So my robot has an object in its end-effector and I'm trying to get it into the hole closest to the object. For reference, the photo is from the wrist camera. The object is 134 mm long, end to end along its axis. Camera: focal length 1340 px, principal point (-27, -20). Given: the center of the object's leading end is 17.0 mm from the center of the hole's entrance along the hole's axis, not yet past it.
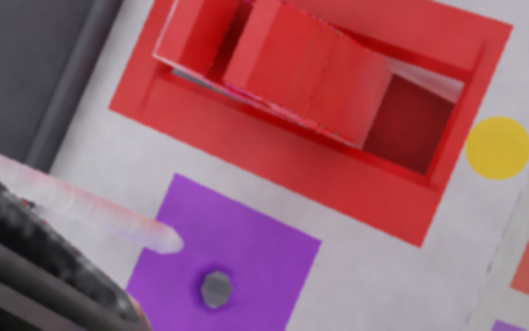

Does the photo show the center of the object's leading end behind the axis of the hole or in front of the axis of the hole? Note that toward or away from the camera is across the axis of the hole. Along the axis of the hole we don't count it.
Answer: in front

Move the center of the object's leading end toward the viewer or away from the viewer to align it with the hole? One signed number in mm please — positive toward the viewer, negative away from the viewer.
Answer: -1

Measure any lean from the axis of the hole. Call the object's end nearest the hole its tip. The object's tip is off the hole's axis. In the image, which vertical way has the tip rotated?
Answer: Down

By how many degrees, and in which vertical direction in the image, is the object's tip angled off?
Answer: 4° down

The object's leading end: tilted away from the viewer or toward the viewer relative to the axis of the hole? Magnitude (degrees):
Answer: toward, 8 degrees

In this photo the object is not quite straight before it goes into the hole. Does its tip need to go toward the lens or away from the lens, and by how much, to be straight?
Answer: Away from the lens, 8°
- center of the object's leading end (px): (178, 245)
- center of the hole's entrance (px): (210, 288)
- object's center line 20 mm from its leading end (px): (107, 216)
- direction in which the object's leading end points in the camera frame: [0.70, 0.37, 0.61]
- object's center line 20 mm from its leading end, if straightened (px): (118, 227)
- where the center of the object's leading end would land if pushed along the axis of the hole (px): (223, 258)
